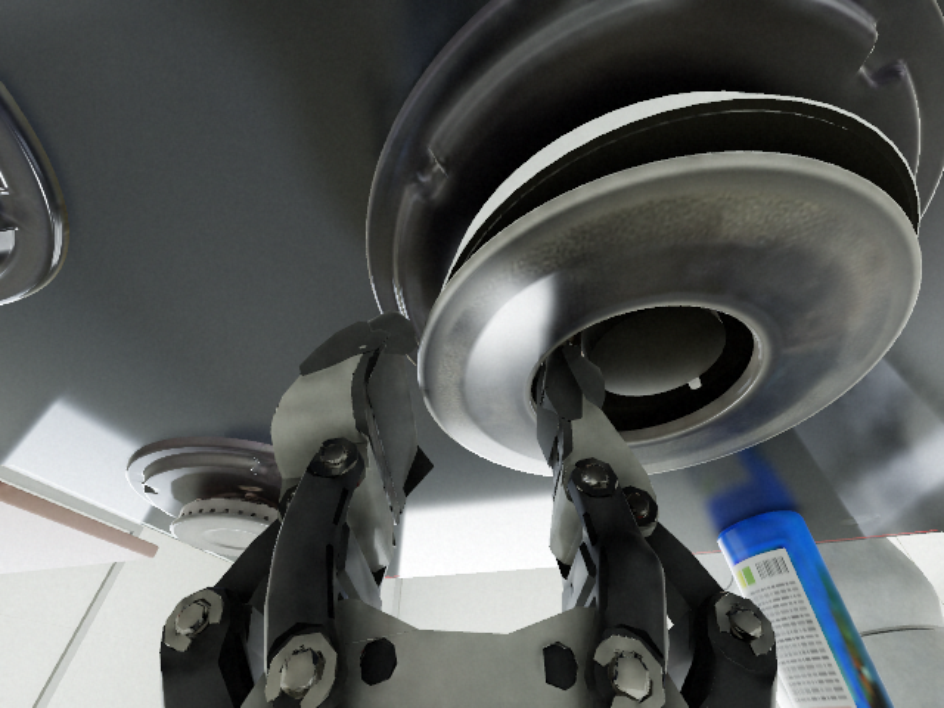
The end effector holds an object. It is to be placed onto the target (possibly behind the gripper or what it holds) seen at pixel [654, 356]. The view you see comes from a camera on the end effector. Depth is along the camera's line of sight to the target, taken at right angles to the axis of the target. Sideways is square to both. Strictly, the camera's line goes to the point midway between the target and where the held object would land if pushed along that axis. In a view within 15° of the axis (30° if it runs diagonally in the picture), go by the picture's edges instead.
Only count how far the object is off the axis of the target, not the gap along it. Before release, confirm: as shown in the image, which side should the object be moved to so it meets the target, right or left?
Right
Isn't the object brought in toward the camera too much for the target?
No
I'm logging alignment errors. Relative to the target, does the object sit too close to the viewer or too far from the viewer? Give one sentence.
It sits too far from the viewer.
